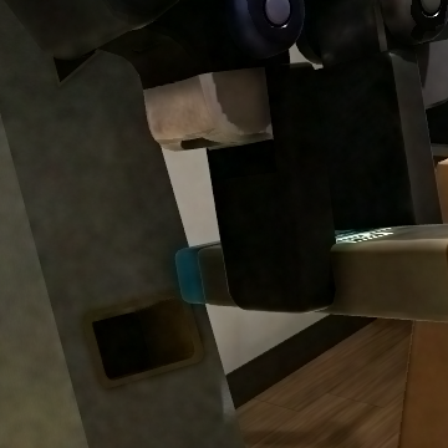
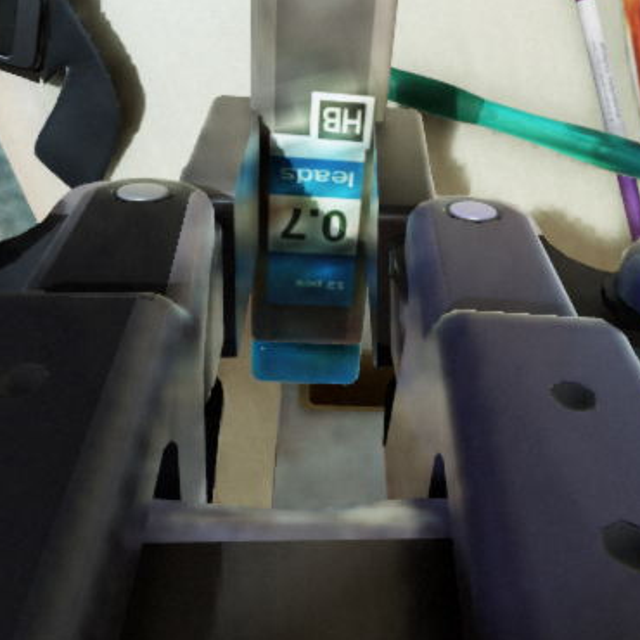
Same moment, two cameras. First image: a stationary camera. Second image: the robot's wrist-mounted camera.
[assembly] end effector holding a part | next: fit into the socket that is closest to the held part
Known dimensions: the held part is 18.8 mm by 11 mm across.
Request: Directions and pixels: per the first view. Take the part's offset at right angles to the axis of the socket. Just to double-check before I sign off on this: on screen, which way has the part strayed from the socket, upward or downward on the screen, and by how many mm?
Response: Upward, 8.6 mm

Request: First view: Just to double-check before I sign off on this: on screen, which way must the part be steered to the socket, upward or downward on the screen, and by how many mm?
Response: Downward, 8.6 mm

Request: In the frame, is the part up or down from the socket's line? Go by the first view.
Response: It's up from the line in the frame.

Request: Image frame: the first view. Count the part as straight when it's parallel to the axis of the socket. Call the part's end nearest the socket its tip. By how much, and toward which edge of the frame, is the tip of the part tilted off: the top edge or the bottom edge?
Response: 12° toward the top edge

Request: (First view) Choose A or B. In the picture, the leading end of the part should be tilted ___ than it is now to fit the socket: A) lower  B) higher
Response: A

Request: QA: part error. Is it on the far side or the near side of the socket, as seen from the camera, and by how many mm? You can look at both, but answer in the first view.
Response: Far side, 12.7 mm
